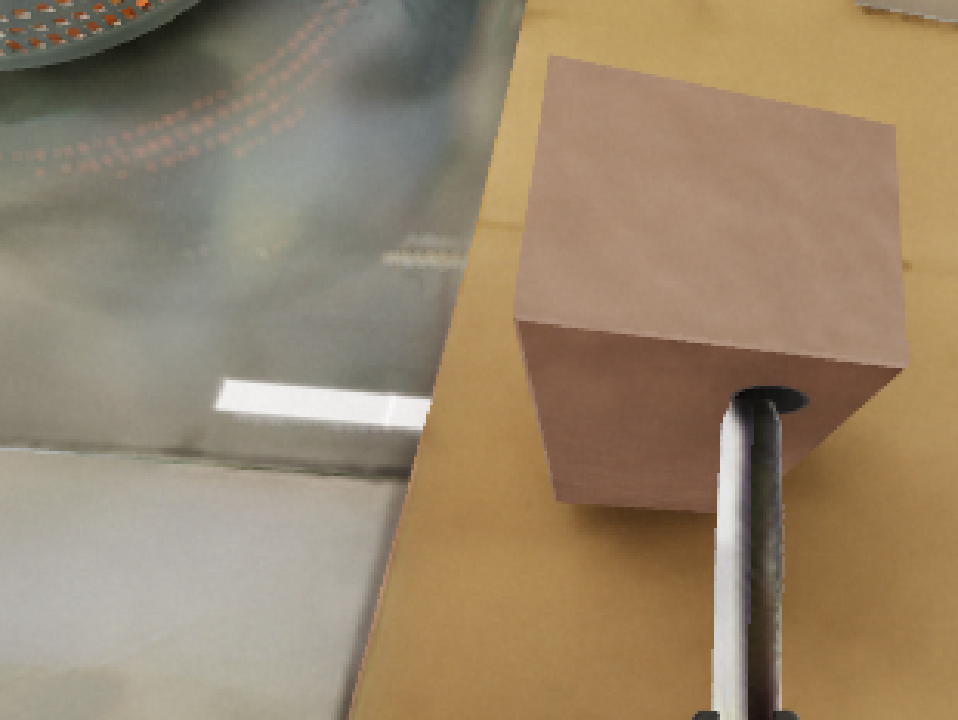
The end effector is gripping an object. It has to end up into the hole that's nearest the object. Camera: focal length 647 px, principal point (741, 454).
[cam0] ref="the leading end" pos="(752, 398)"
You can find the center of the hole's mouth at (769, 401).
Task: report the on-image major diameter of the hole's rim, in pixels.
73

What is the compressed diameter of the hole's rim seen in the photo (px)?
27

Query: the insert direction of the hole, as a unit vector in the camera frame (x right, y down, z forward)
[0.02, -0.96, 0.29]

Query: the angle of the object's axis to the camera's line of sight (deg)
79

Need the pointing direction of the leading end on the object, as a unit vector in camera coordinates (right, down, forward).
[0.02, -0.99, 0.10]

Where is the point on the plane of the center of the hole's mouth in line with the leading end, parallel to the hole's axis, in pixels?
(752, 389)

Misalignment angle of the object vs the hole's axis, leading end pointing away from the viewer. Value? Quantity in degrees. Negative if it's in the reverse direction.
-11

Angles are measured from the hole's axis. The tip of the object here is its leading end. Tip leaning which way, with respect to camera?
Toward the camera.

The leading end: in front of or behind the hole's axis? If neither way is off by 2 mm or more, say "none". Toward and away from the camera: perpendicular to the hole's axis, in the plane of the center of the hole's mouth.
In front

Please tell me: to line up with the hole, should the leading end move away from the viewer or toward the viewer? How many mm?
4.4 mm away

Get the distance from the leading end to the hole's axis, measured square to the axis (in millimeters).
5.1
